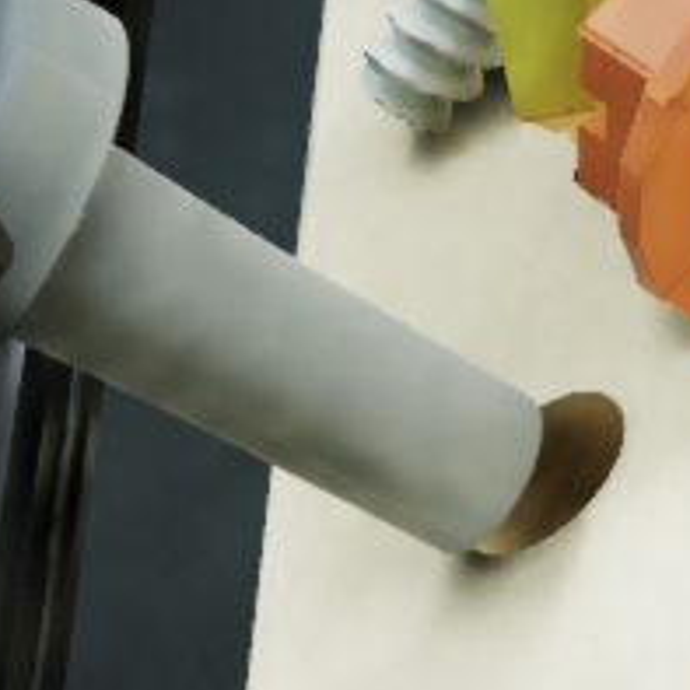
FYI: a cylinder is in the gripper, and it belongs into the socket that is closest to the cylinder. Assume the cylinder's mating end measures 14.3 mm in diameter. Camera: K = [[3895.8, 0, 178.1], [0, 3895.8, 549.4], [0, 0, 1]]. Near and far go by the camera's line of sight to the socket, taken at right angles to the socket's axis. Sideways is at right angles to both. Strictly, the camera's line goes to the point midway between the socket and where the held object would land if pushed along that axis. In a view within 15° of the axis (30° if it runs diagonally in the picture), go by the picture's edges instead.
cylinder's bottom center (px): (489, 475)
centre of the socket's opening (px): (541, 471)
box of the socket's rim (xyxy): [459, 391, 624, 553]
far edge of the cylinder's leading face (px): (462, 445)
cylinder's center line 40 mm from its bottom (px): (64, 243)
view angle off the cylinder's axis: 64°
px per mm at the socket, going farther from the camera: 6.8
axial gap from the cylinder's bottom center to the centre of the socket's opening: 4.5 mm
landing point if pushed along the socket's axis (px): (523, 509)

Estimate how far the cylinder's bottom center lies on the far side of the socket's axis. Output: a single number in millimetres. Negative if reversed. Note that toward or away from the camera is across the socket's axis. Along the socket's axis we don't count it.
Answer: -2.1

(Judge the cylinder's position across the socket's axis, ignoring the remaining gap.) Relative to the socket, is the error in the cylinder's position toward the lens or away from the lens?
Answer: Toward the lens

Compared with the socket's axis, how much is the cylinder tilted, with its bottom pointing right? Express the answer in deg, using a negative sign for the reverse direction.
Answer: 15

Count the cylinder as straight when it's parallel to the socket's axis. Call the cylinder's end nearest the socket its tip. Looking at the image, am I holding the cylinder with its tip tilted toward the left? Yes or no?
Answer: No
